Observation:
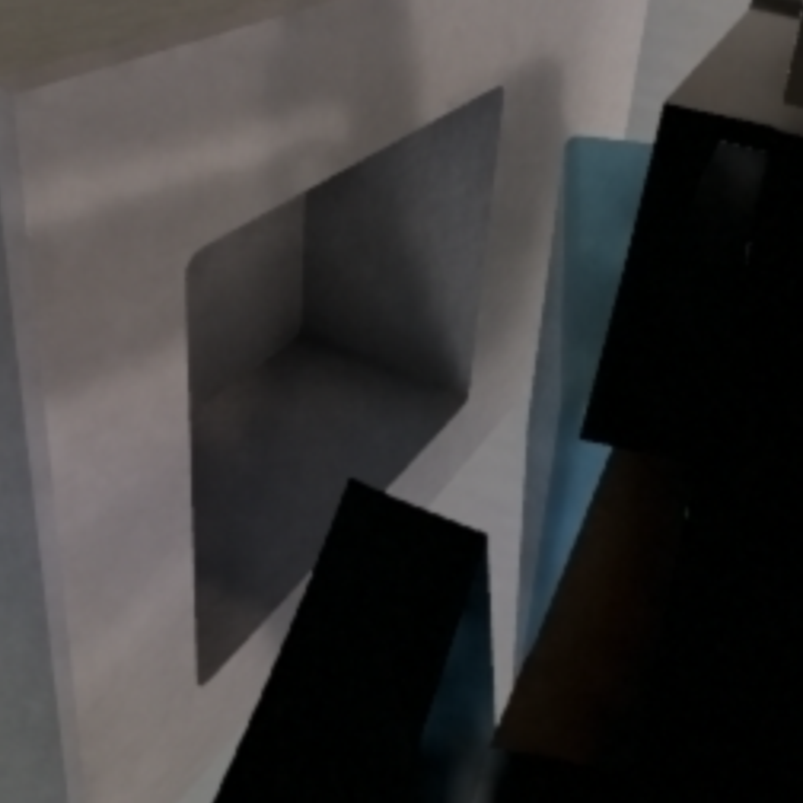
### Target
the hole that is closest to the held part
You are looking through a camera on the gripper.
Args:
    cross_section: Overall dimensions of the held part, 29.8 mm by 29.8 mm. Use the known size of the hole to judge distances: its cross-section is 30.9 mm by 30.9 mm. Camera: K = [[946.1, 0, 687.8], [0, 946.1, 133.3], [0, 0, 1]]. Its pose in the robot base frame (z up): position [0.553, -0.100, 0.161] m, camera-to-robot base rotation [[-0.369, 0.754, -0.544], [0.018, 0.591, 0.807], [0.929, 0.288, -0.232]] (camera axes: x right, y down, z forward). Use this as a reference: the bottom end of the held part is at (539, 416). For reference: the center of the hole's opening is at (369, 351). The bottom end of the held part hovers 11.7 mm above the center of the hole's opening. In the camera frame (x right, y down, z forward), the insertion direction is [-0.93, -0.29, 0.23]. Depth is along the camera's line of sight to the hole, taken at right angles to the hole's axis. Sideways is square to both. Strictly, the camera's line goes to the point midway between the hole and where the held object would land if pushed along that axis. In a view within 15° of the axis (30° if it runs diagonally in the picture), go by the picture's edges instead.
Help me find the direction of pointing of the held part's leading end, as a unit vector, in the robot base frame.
[0.38, -0.22, -0.90]
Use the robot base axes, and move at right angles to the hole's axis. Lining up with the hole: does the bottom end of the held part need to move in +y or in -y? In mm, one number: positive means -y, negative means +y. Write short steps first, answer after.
Move down in the image ≈ 0.2 mm, along [0.97, 0.26, 0.00]
Move away from the camera ≈ -4.1 mm, along [-0.26, 0.97, 0.00]
y: 0.2 × 0.26 + -4.1 × 0.97 = -3.9 mm
Answer: 3.9
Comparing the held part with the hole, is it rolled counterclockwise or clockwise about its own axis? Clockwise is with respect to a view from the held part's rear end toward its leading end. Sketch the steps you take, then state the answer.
Across its leading end, its midline runs from (518, 563) to (564, 236)
Matched to the hole, that would run from (517, 572) to (564, 230)
So it's rolled about 3° counterclockwise
Answer: Counterclockwise
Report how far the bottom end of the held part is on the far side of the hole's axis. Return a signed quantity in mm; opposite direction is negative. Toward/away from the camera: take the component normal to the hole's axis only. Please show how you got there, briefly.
Leading end at (539, 416), hole at (369, 351)
Gap along the axis ≈ 11.7 mm
Pushed straight in, it lands at (394, 358)
Its miss has a component of 25.6 px away from the camera
Scale that way ≈ 6.26 px/mm
Offset = 25.6 / 6.26 = 4.1 mm
Answer: 4.1
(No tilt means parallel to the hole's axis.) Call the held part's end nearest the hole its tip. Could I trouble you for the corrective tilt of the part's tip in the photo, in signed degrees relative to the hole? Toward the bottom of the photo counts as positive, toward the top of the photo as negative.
-18°
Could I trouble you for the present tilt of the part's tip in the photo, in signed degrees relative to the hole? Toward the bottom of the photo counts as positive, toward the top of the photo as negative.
+18°
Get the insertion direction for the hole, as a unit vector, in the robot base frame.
[0.00, 0.00, -1.00]
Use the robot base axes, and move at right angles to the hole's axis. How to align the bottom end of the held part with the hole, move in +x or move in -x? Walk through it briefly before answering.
Move down in the image ≈ 0.2 mm, along [0.97, 0.26, 0.00]
Move away from the camera ≈ -4.1 mm, along [-0.26, 0.97, 0.00]
x: 0.2 × 0.97 + -4.1 × -0.26 = 1.3 mm
Answer: +x
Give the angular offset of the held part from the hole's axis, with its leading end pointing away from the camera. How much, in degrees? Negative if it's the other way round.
-19
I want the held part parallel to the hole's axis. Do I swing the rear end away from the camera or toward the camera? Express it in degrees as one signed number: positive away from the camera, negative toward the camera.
-19
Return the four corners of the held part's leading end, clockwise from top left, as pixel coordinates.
(566, 128), (562, 406), (506, 769), (526, 421)
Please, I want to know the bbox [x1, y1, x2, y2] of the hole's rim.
[184, 81, 505, 694]
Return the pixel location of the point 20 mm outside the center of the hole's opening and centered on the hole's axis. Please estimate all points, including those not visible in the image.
(638, 458)
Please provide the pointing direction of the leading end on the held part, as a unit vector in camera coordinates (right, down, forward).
[-0.98, -0.11, -0.18]
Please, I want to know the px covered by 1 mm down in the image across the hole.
15.5
